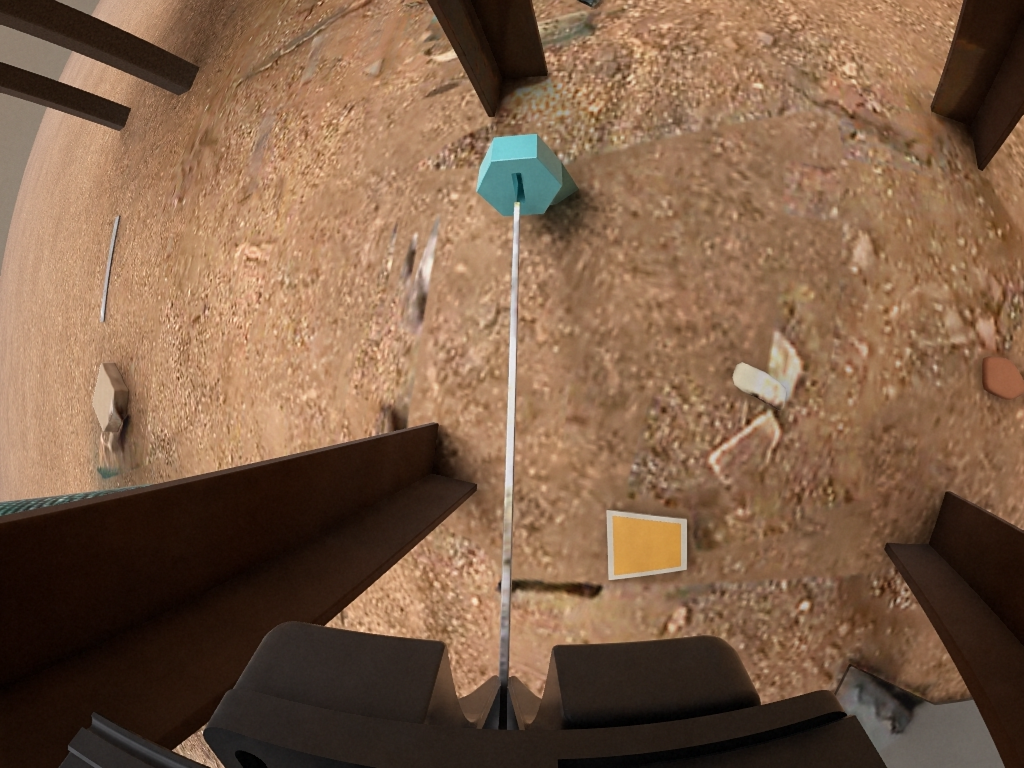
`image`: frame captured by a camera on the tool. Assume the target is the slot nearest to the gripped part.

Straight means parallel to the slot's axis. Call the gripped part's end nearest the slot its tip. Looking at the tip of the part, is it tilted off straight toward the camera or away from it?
Away
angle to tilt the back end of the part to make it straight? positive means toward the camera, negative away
-2°
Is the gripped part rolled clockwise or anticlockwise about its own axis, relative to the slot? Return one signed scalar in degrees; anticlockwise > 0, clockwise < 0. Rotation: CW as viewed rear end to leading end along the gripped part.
-7
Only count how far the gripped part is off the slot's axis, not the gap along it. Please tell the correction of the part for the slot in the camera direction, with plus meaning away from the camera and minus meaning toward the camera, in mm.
-11 mm
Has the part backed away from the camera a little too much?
Yes
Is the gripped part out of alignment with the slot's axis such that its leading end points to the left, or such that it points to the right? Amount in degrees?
left, 1°
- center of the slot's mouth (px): [518, 188]
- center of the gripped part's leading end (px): [517, 215]
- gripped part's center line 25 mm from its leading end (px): [516, 250]
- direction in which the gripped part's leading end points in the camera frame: [0.03, -0.88, 0.47]
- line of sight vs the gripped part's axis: 41°
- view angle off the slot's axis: 40°
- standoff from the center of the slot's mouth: 8 mm
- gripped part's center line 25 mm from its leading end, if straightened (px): [515, 251]
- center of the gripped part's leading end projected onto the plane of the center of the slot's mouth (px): [517, 205]
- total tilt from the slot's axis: 2°
